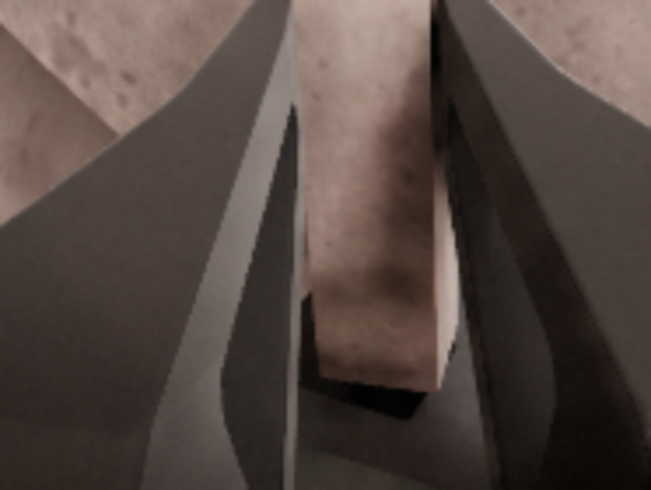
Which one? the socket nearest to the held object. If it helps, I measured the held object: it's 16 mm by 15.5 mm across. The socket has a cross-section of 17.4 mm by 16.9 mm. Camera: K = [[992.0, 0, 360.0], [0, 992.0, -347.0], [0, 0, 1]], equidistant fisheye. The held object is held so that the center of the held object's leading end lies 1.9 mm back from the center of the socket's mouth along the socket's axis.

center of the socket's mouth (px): [376, 365]
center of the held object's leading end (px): [391, 351]
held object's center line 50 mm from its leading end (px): [376, 44]
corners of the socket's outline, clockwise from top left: [347, 315], [458, 345], [408, 421], [290, 383]
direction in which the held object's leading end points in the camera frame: [0.05, 1.00, 0.06]
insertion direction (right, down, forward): [0.02, 1.00, 0.06]
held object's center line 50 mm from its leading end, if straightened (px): [386, 45]
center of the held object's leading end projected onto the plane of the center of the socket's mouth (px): [391, 360]
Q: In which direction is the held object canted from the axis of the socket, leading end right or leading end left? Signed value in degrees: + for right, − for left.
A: 1
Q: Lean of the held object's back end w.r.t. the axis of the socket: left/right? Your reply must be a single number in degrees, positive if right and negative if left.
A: -1
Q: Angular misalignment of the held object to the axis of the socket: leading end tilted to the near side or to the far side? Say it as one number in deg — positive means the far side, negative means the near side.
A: 0
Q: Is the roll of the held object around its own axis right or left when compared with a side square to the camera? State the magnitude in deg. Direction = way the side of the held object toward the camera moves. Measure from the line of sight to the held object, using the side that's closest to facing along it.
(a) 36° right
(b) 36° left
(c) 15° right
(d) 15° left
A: d
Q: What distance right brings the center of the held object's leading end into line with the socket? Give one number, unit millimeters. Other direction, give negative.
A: -2.1
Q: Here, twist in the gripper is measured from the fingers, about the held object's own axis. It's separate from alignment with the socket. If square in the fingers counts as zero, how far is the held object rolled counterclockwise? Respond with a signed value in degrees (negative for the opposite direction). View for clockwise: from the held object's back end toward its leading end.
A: -15
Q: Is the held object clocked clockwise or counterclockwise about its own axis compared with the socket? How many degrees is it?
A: counterclockwise, 12°
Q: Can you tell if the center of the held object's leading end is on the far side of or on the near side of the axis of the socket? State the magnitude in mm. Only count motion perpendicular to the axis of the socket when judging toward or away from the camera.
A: far side, 1.1 mm
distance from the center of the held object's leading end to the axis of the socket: 2.4 mm
